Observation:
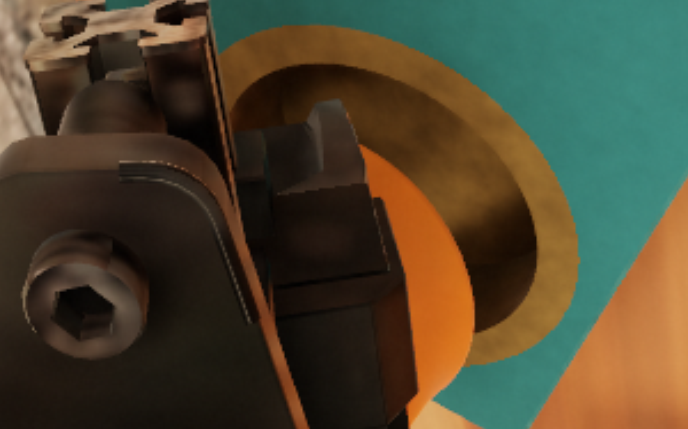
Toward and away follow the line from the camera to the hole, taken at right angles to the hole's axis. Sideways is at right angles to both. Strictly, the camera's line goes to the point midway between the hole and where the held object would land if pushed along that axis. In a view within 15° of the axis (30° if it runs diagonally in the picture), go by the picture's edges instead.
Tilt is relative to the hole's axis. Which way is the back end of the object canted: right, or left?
It's canted left.
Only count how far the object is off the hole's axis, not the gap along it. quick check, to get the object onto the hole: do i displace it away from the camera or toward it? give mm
toward the camera, 4.0 mm
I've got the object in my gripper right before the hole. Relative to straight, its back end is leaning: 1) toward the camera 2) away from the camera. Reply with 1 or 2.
1
